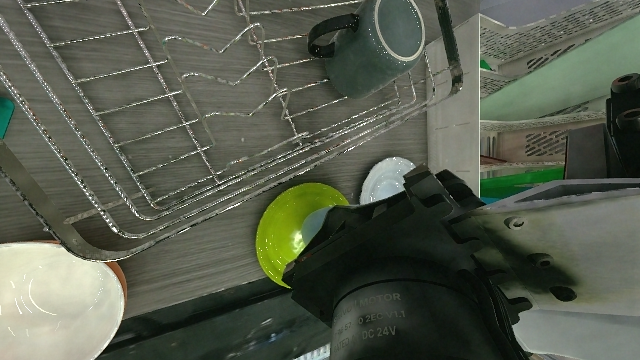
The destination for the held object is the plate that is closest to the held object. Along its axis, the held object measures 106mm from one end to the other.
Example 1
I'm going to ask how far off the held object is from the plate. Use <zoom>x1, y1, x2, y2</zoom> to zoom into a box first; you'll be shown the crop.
<zoom>190, 130, 400, 340</zoom>
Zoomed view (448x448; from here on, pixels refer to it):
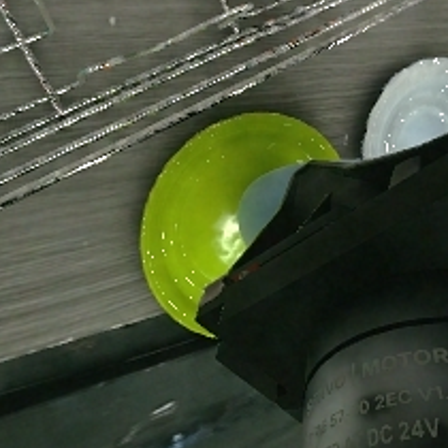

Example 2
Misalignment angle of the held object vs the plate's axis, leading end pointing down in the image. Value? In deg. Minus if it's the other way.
7

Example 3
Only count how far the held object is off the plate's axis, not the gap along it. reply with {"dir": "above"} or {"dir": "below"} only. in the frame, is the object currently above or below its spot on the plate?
{"dir": "above"}

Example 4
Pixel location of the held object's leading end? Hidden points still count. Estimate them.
(273, 212)

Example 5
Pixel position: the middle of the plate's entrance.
(258, 226)

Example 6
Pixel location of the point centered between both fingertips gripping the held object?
(327, 166)

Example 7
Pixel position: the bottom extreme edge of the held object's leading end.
(276, 253)

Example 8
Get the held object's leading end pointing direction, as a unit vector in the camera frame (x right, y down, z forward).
[-0.43, 0.07, 0.90]

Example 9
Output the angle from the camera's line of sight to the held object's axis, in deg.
27

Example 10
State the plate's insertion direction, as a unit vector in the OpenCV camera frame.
[-0.41, -0.05, 0.91]

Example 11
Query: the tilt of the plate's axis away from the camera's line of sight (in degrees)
29

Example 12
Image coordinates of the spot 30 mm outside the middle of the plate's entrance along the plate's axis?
(277, 241)

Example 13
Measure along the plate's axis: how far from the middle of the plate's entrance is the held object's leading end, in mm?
Can't tell exactly from this far: roughly 0 to 13 mm. A closer look would help.

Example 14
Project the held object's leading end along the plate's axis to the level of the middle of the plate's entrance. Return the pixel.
(269, 210)

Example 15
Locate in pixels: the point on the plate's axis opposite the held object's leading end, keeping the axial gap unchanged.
(262, 229)
